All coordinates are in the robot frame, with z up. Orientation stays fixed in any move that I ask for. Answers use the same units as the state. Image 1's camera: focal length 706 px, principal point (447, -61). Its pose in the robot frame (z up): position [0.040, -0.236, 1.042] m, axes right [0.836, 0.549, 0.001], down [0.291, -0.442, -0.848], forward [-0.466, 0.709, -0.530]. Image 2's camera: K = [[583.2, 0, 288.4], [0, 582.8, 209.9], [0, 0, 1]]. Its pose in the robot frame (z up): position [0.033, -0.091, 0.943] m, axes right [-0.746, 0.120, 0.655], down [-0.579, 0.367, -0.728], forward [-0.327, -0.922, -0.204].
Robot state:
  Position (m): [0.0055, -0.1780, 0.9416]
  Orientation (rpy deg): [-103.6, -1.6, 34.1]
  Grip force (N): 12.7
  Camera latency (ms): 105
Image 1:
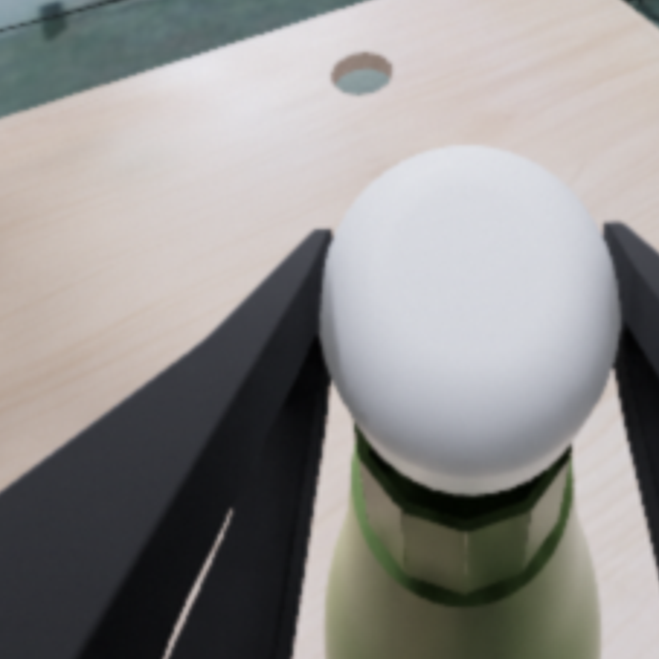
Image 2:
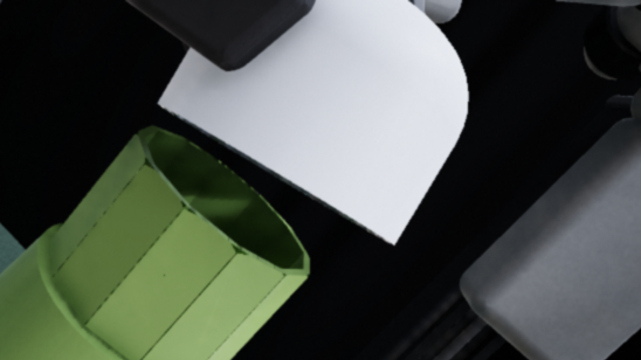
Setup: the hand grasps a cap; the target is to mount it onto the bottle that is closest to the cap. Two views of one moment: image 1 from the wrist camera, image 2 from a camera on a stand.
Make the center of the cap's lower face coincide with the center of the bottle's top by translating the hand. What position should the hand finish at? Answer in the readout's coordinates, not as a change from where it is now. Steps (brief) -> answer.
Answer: Now at [0.0055, -0.1780, 0.9416]
Move by [0.0022, -0.0049, -0.0089]
x: 0.0055 + 0.0022 = 0.0077
y: -0.1780 - 0.0049 = -0.1829
z: 0.9416 - 0.0089 = 0.9327
Final answer: [0.0077, -0.1829, 0.9327]
